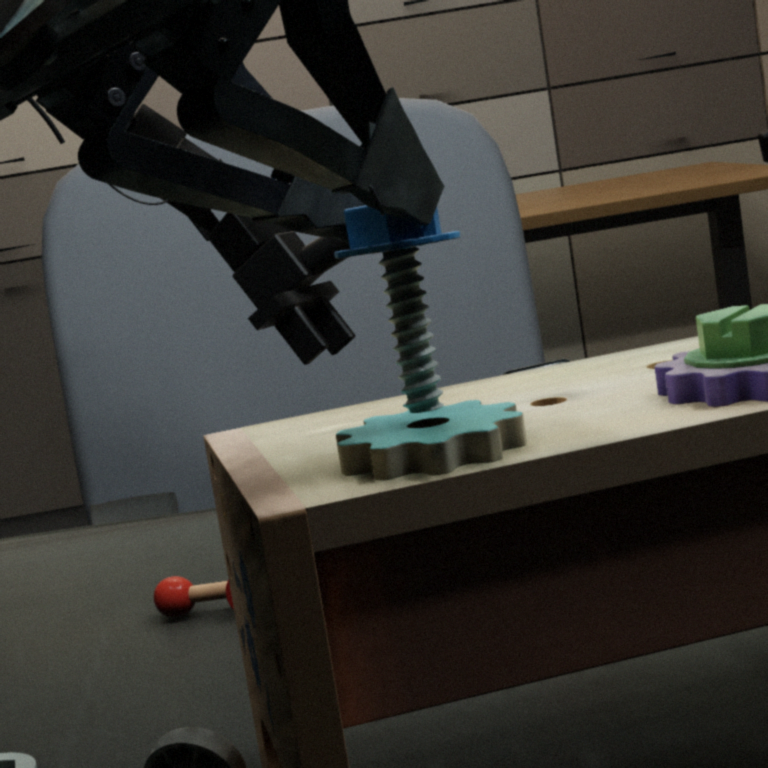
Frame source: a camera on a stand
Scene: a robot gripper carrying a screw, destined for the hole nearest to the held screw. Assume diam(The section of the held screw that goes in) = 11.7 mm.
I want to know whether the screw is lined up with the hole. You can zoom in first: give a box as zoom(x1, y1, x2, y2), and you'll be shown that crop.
zoom(340, 240, 590, 490)
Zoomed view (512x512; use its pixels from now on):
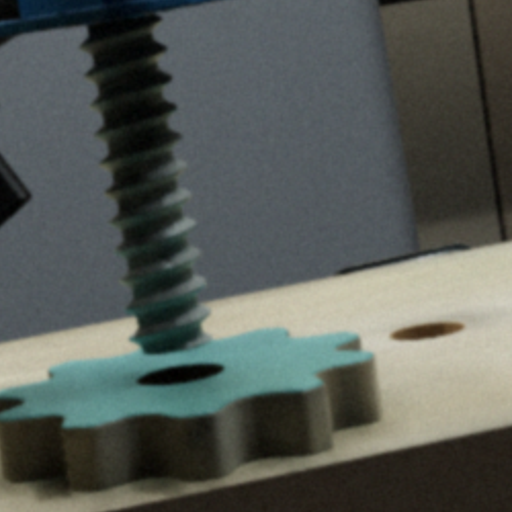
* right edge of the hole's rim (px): (224, 367)
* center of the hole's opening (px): (180, 374)
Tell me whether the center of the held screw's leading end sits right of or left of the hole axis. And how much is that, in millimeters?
0 mm
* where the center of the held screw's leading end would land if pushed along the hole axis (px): (179, 371)
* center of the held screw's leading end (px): (175, 348)
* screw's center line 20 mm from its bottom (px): (151, 204)
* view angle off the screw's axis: 83.3 degrees
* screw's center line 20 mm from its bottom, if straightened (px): (152, 205)
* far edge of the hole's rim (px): (178, 365)
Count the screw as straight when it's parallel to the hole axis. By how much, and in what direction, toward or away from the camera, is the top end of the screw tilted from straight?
4.4° away from the camera
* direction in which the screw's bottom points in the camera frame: [0.17, 0.98, 0.09]
